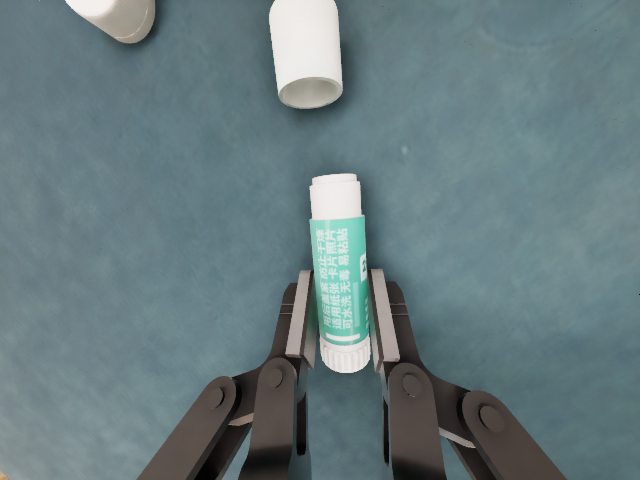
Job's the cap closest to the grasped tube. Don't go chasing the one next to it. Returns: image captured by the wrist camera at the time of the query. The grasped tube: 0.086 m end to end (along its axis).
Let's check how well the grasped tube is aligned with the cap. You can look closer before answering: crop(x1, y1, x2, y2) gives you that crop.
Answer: crop(150, 10, 470, 330)
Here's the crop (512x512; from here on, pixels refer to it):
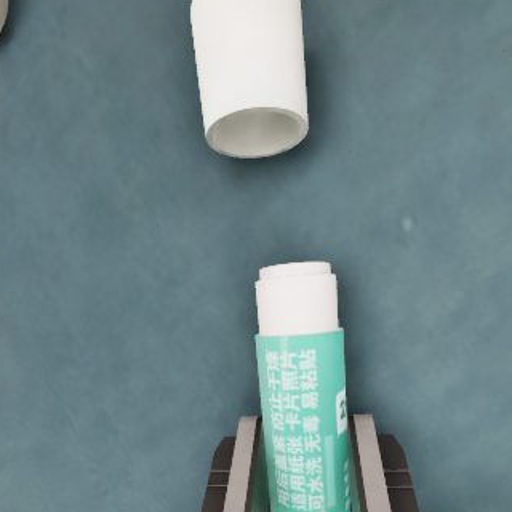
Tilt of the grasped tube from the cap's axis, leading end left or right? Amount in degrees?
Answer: Right, 0.8°
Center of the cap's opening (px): [257, 136]
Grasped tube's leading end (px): [294, 267]
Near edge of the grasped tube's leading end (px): [295, 262]
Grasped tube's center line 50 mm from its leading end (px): [305, 443]
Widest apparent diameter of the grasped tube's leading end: 71 px
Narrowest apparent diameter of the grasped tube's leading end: 8 px
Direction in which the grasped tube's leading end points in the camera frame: [-0.08, -0.98, -0.18]
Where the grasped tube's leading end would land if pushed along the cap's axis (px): [284, 132]
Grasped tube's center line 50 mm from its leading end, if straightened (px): [307, 441]
